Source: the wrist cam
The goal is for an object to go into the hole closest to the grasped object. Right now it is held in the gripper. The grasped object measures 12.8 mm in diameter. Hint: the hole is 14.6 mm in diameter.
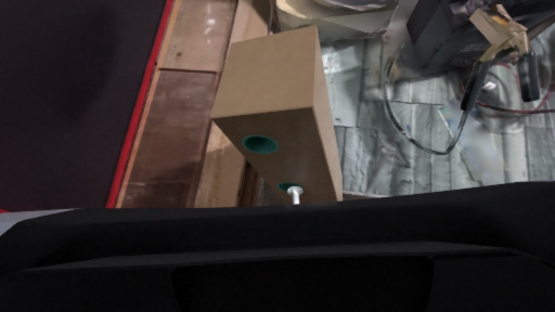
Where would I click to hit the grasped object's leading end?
(295, 190)

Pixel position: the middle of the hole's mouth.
(289, 187)

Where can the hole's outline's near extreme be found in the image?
(289, 183)

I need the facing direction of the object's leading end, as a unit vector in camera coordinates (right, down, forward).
[-0.02, -0.81, 0.58]

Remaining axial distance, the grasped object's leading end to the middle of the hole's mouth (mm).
2 mm

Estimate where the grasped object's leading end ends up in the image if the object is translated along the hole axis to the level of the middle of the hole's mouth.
(295, 187)

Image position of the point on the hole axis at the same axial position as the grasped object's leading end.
(289, 189)

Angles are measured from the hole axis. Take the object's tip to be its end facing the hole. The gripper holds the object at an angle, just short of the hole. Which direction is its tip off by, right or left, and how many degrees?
Left, 7 degrees

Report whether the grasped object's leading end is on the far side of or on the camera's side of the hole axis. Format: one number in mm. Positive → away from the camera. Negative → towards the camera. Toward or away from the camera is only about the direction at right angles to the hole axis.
-1

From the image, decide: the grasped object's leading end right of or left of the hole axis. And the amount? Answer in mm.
right, 4 mm

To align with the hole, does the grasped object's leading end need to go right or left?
left

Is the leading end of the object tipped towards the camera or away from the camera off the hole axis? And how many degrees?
away, 8°
